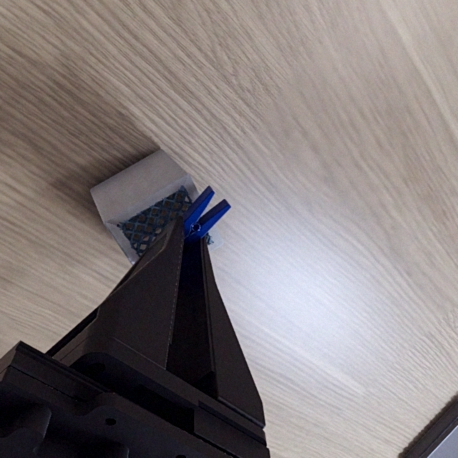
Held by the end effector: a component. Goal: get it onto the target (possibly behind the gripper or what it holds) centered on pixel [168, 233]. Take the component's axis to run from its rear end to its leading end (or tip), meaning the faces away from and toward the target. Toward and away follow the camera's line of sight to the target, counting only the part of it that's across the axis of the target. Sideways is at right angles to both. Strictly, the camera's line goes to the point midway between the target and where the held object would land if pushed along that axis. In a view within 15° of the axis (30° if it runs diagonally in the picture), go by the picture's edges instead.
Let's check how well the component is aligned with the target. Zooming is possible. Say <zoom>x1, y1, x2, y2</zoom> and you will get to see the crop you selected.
<zoom>40, 80, 290, 330</zoom>
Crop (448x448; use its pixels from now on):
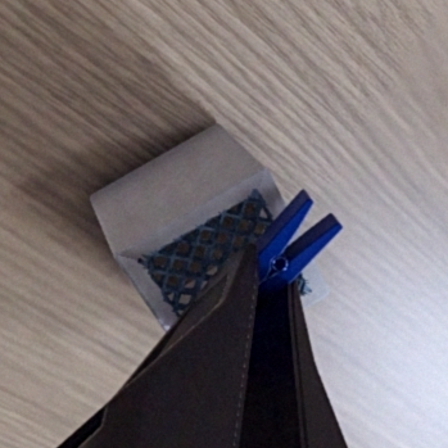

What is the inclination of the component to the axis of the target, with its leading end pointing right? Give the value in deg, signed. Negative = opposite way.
7

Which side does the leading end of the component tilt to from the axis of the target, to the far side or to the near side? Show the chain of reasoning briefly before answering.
If it were straight, the component would be seen about 31° from end-on
It's seen about 24° from end-on
Its rear end leans 31 - 24 = 7° to the near side, so its leading end points to the far side
Answer: far side

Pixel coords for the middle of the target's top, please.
(229, 275)

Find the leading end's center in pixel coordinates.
(254, 273)

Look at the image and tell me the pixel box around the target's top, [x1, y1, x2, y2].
[111, 163, 332, 378]

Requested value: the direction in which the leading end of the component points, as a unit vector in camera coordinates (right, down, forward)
[-0.24, -0.37, 0.90]

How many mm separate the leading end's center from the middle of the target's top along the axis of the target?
4.1 mm

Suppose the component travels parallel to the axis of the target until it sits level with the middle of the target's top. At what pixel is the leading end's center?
(248, 266)

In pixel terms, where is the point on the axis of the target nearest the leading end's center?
(235, 283)
